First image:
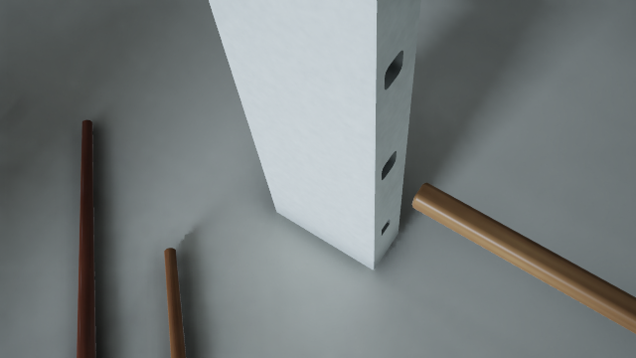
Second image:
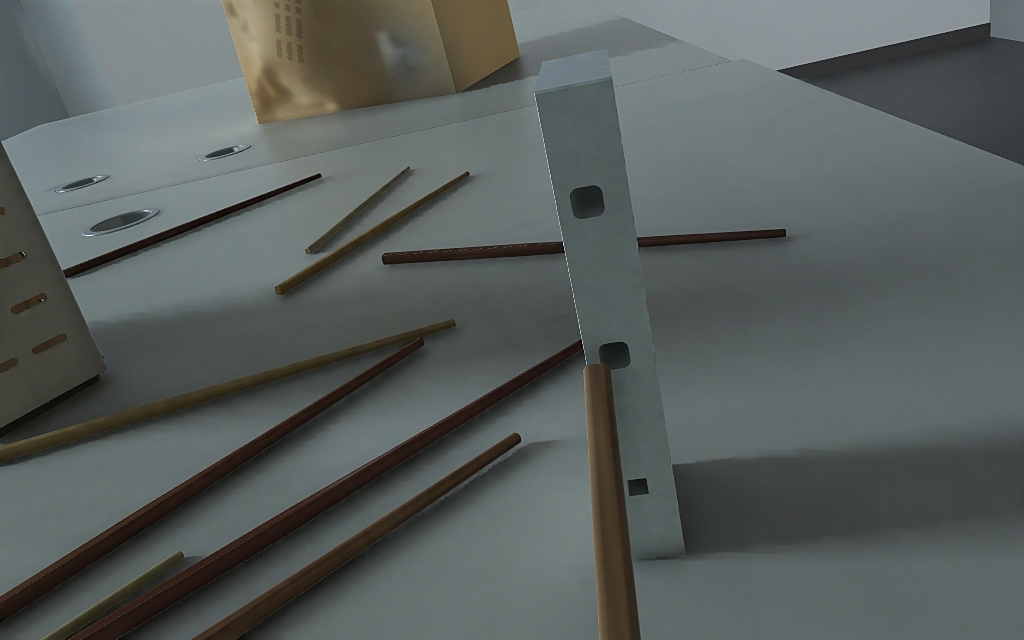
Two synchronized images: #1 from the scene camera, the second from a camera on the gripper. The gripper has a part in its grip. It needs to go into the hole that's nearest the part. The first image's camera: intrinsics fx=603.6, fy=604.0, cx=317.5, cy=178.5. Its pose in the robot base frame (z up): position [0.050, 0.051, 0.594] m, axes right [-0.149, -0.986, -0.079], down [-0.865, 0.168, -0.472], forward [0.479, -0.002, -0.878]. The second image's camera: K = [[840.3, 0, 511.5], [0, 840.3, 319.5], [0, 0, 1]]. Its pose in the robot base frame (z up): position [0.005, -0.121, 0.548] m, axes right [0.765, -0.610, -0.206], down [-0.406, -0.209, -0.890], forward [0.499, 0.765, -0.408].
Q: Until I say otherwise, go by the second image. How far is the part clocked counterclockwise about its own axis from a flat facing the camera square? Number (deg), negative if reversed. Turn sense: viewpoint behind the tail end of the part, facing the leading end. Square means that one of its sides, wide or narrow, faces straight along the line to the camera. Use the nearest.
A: 3
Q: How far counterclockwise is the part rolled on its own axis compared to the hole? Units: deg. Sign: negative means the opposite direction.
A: -2
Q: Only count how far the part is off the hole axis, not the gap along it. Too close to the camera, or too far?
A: Too close.
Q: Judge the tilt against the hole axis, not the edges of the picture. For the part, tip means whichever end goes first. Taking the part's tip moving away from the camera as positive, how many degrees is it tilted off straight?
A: -4°
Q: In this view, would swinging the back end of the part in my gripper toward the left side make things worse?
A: No
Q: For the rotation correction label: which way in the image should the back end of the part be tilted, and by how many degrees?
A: Left, 2°
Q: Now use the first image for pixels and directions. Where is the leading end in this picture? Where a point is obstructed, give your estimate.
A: [417, 193]
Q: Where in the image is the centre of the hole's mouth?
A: [388, 165]
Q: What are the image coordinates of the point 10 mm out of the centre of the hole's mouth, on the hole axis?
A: [419, 182]
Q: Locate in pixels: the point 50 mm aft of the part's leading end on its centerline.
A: [593, 291]
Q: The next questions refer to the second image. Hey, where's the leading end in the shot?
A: [597, 373]
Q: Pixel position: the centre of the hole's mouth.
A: [614, 355]
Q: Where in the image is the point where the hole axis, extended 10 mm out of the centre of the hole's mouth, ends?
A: [615, 374]
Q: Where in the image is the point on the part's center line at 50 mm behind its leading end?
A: [609, 511]
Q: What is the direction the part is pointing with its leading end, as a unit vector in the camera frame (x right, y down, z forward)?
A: [0.04, -0.49, 0.87]
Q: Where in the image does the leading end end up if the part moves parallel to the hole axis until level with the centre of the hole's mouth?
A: [596, 352]
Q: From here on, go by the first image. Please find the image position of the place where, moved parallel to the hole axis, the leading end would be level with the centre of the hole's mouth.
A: [380, 173]
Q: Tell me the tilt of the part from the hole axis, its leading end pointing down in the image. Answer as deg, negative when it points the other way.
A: -1
